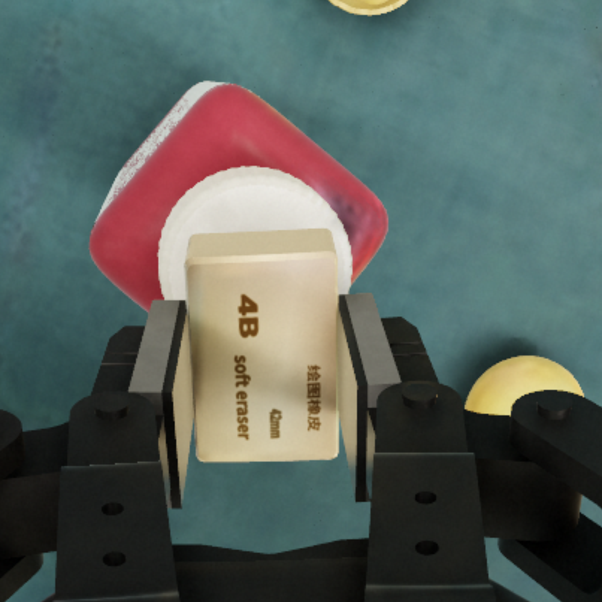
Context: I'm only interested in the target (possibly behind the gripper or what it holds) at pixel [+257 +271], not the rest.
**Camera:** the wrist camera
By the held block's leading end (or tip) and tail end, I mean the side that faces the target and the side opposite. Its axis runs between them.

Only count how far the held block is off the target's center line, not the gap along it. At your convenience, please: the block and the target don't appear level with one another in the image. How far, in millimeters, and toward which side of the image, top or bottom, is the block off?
Toward the bottom, 10.3 mm
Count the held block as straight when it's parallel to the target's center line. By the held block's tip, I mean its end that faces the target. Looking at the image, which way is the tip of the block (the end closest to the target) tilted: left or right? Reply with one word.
right
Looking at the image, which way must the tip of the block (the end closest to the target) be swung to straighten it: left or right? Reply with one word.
left
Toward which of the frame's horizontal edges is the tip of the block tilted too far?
Toward the top edge
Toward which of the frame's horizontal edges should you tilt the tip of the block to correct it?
Toward the bottom edge
